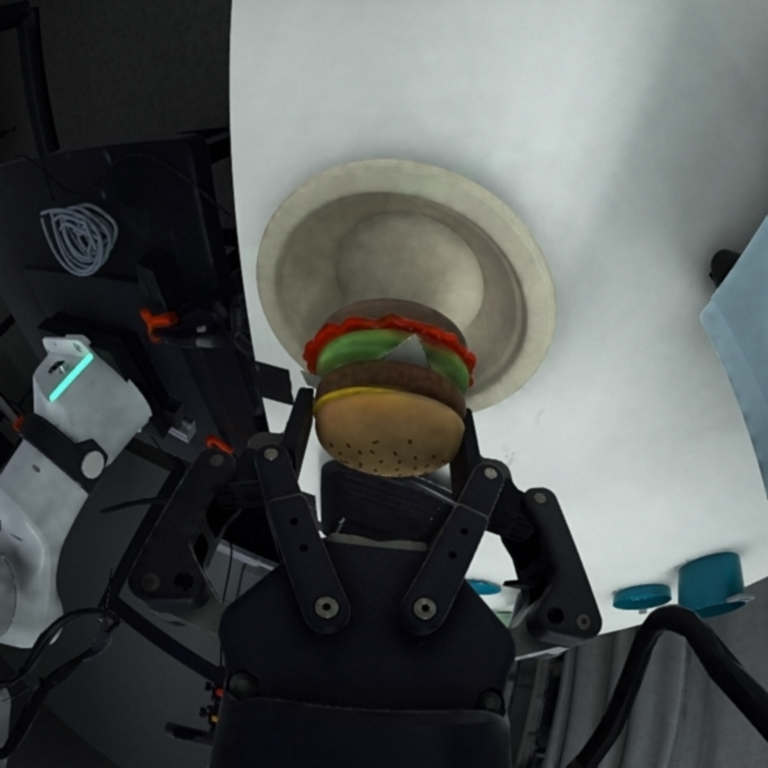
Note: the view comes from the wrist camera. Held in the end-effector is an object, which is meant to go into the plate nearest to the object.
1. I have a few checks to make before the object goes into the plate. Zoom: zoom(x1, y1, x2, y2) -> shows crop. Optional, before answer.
zoom(240, 60, 690, 510)
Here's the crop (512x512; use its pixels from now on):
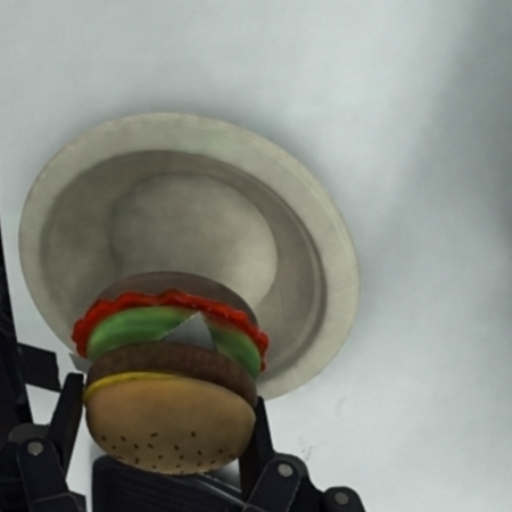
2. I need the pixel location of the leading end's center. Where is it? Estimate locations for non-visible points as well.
(173, 324)
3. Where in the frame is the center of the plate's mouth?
(178, 293)
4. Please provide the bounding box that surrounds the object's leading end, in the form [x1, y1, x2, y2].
[93, 268, 254, 366]
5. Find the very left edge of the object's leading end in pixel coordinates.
(93, 307)
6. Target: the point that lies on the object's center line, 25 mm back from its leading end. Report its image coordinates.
(167, 373)
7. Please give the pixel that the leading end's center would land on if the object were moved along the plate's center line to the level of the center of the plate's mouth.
(179, 308)
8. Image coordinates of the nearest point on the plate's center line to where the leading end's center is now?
(171, 309)
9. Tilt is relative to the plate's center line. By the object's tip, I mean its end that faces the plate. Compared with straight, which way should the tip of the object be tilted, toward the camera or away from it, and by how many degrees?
Away from the camera, 9°
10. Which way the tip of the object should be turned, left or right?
It should be turned to the right.
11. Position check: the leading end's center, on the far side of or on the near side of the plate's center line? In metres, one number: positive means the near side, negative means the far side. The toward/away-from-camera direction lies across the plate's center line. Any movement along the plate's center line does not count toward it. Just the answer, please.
-0.0079
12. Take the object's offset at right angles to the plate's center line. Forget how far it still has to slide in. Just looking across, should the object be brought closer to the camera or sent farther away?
closer
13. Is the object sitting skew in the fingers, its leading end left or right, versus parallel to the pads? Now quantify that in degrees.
1 deg right
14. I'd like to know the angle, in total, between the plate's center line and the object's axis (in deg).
16
